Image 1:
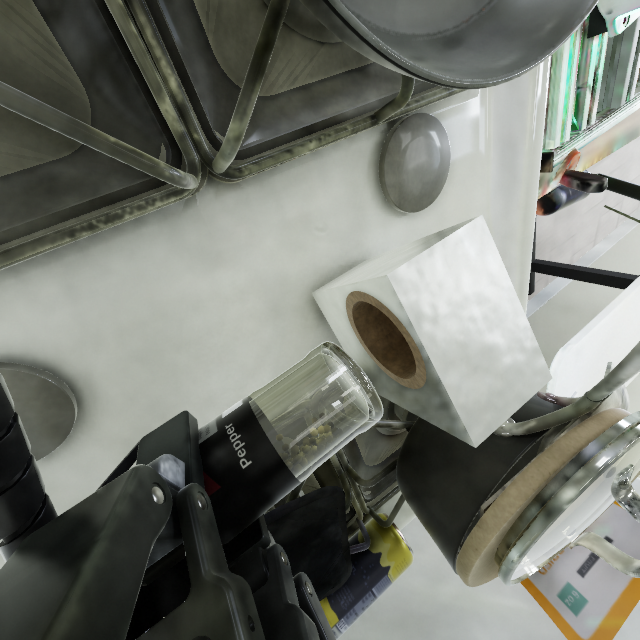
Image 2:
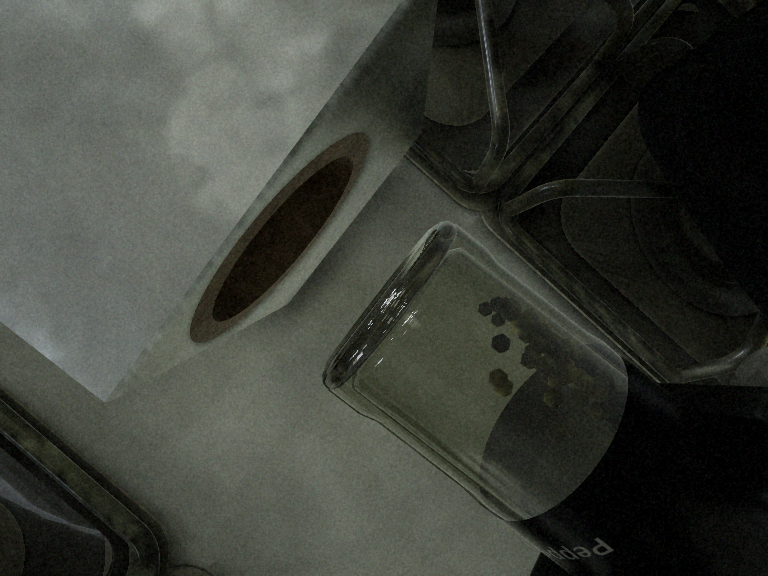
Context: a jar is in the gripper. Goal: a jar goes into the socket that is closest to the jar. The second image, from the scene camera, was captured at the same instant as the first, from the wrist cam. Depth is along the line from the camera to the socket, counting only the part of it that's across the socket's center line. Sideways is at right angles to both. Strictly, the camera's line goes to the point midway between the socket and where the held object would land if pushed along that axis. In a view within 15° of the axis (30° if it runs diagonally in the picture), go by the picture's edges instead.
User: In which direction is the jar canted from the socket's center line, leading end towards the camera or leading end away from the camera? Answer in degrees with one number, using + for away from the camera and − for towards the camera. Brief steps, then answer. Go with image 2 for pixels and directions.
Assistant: Leading end at (378, 295)
50 mm back along its center line: (563, 438)
If it were straight, that would be at (560, 441)
The difference has a component of 0.9 px towards the camera
At about 2.59 px/mm, that's 0.9 / 2.59 = 0.3 mm
Its back end leans asin(0.3 / 50) = 0° that way
So: 0
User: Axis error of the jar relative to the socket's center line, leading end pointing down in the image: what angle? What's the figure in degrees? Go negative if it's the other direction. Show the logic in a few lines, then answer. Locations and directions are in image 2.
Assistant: Leading end at (378, 295)
50 mm back along its center line: (563, 438)
If it were straight, that would be at (560, 441)
The difference has a component of 4.3 px up in the image
At about 4.69 px/mm, that's 4.3 / 4.69 = 0.9 mm
Its back end leans asin(0.9 / 50) = 1° that way, so its leading end points down in the image
So: 1
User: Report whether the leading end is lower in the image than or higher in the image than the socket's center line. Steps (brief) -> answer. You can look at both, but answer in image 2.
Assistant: Leading end at (378, 295), socket at (288, 241)
Gap along the axis ≈ 23.3 mm
Pushed straight in, it lands at (291, 225)
Its miss has a component of 14.1 px up in the image
Scale that way ≈ 4.59 px/mm
Offset = 14.1 / 4.59 = 3.1 mm
So: Higher
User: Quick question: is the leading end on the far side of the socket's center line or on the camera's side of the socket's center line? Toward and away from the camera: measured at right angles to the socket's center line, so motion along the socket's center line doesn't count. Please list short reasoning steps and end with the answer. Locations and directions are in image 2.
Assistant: Image 2: leading end at (378, 295), socket at (288, 241)
Image 1: leading end at (354, 376), socket at (380, 340)
Let g be the gap along the axis, d the offset away from image 2's camera, and s the offset downward in image 2
s ≈ -3.1 mm
In image 2 it looks 21.2 mm out along the axis: 0.98 g + 0.2 d = 21.2
In image 1 it looks 6.6 mm across the axis (down is positive): -0.5 d - 0.87 s = 6.6
Solving: g = 23.2 mm, d = -7.8 mm
So: Camera's side
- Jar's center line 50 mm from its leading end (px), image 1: (263, 444)
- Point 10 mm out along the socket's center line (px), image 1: (365, 351)
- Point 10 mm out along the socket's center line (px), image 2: (323, 268)
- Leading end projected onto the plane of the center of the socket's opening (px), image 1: (392, 349)
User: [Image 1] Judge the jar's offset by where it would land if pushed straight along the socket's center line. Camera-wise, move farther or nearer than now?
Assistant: Farther
